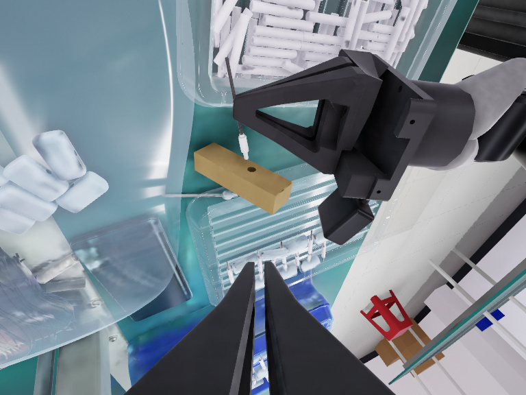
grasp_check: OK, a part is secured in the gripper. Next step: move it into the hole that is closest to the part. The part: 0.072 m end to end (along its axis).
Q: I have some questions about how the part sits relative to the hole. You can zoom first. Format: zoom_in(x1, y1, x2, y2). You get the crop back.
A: zoom_in(200, 90, 300, 190)
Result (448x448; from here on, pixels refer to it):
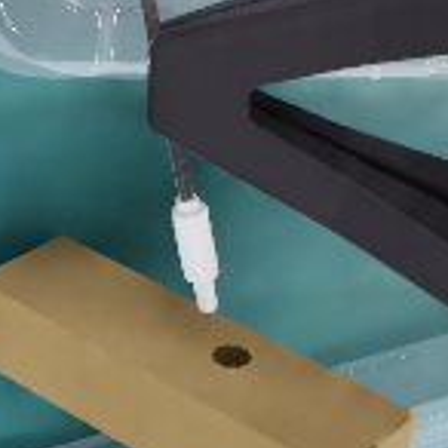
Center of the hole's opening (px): [231, 356]
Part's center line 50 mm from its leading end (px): [150, 15]
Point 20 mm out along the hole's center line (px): [241, 254]
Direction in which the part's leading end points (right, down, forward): [0.13, 0.76, 0.64]
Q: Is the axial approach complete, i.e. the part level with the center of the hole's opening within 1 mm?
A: No
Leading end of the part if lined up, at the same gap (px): [234, 322]
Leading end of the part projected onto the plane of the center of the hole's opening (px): [205, 342]
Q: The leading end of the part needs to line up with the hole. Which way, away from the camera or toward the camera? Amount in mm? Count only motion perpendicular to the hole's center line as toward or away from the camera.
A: Toward, 3.6 mm
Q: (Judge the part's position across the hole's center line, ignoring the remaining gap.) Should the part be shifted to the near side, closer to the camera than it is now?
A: Yes
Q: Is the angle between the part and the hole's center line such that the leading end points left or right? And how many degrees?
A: Right, 14°
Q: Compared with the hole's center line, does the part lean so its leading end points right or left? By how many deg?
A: Right, 14°
